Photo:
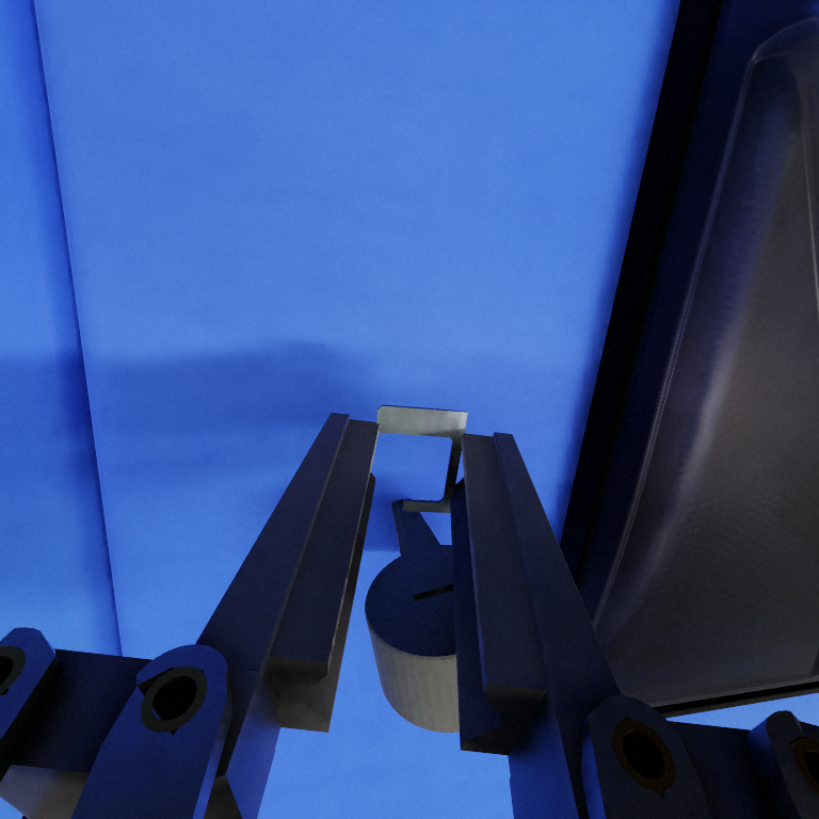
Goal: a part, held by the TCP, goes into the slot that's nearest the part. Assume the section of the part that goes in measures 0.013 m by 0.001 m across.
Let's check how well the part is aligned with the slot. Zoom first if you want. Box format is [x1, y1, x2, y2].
[280, 410, 590, 720]
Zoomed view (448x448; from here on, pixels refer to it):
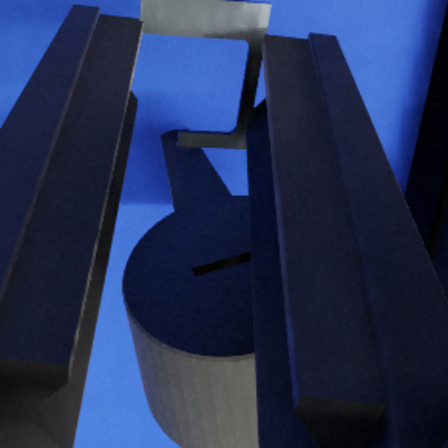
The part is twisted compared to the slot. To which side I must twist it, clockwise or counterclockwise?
Counterclockwise
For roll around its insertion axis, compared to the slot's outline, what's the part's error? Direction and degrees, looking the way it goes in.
Clockwise 7°
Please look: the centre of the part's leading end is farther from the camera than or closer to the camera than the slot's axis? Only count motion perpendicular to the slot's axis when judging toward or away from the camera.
farther
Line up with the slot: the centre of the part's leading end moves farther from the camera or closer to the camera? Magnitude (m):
0.0016 m closer
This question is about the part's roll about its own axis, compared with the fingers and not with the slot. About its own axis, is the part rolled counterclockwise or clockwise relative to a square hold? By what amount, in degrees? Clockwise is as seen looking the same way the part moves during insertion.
7 deg counterclockwise
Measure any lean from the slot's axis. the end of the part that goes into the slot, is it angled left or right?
left
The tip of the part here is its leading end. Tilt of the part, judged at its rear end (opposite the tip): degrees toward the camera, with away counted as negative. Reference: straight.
3°
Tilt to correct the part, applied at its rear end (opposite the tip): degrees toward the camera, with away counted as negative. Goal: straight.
-3°
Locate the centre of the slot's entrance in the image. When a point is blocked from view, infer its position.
[228, 262]
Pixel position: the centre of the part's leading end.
[211, 146]
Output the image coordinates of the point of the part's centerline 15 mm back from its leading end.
[222, 74]
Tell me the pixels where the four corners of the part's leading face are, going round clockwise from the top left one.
[176, 143], [245, 146], [246, 149], [177, 146]
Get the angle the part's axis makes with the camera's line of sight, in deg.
57
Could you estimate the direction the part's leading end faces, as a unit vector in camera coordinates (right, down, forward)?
[-0.11, 0.94, 0.33]
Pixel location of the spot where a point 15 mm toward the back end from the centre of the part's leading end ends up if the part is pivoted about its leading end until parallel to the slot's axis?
[200, 73]
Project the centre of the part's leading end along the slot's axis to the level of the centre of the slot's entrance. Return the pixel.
[228, 256]
